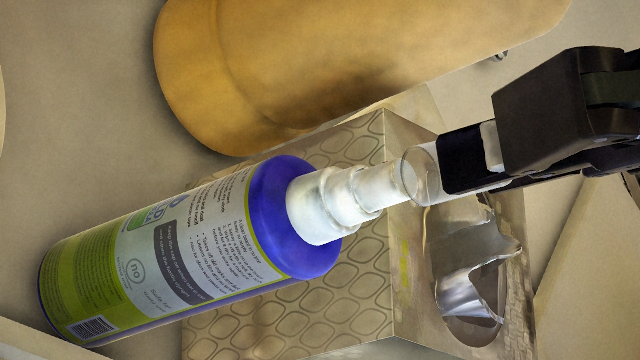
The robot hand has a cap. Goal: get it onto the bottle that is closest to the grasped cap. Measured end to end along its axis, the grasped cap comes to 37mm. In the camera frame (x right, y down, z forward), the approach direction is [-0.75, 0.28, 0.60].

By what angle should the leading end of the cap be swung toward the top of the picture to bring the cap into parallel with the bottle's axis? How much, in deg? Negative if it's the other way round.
-5

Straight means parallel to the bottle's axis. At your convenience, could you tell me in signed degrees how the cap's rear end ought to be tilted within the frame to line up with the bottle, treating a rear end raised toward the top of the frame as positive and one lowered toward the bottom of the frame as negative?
+5°

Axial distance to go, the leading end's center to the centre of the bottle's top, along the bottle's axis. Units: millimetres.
4 mm

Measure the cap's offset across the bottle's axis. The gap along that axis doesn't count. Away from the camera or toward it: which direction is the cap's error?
Away from the camera.

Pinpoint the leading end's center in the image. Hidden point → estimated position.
[420, 176]

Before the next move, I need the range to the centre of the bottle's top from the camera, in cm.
52.9 cm

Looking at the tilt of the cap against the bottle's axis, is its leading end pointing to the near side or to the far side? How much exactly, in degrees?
far side, 5°

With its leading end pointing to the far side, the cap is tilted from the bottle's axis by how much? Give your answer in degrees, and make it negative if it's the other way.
5

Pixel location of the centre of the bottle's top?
[405, 178]

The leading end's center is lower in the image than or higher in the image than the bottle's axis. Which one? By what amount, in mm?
lower, 1 mm

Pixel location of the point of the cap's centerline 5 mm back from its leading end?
[430, 173]

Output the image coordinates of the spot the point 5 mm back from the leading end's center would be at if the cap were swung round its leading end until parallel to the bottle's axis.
[430, 172]

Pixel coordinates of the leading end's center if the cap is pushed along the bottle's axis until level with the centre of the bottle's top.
[411, 179]

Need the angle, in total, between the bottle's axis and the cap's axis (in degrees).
6°
